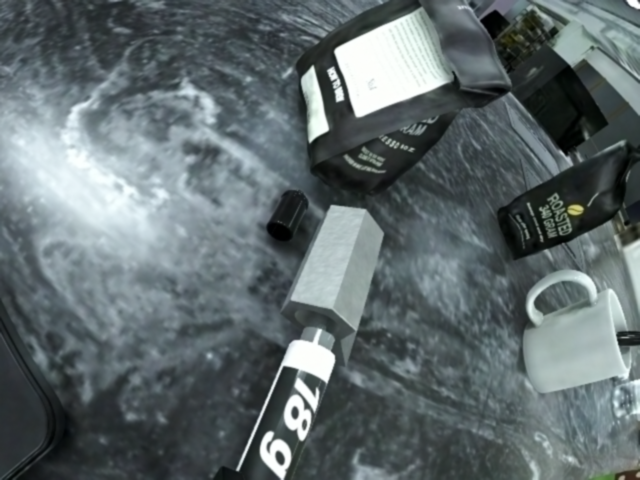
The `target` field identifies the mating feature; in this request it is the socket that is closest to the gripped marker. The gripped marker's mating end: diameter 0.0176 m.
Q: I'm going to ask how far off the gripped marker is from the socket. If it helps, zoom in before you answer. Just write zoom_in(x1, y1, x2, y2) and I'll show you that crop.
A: zoom_in(160, 210, 430, 480)
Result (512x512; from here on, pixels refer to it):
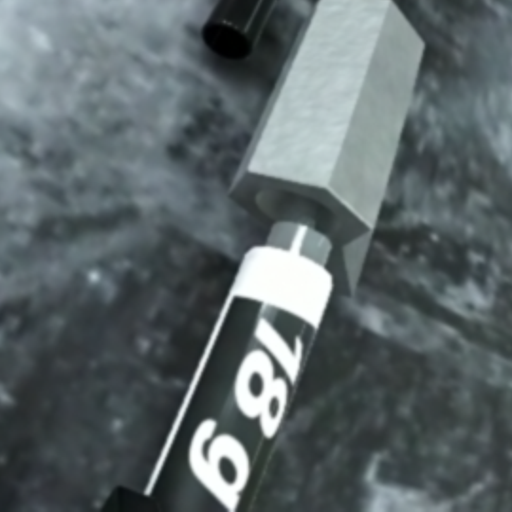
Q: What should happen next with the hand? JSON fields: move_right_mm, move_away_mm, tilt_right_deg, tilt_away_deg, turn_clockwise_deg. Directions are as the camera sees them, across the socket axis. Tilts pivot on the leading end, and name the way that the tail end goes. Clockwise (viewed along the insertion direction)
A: {"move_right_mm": -2.5, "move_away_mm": 4.2, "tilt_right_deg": 1, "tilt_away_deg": 0, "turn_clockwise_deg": 0}
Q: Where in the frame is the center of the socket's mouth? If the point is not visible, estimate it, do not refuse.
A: (297, 213)
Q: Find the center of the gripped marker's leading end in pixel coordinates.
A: (308, 217)
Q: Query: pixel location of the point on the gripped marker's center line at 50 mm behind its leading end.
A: (216, 455)
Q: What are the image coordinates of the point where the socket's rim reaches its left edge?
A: (255, 197)
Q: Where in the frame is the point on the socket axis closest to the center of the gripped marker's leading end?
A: (294, 220)
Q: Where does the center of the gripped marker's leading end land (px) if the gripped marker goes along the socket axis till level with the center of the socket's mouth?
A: (311, 209)
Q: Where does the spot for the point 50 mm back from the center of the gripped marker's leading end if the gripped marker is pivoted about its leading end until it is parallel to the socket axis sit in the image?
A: (219, 456)
